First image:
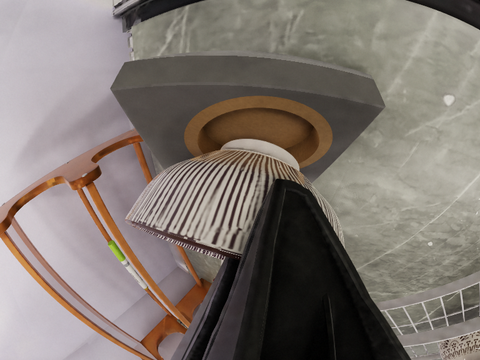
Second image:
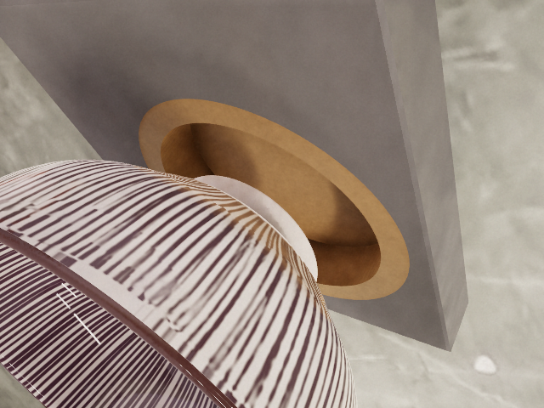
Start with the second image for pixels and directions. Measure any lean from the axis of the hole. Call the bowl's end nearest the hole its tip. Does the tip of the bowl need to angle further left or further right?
Further left
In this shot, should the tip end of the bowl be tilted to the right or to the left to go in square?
It should be tilted to the left.
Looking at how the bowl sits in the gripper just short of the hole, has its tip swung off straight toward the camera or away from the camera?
Its tip has swung 12.5° away from the camera.
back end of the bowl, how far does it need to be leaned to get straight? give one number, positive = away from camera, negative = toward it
+12.5°
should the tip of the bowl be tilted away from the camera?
no
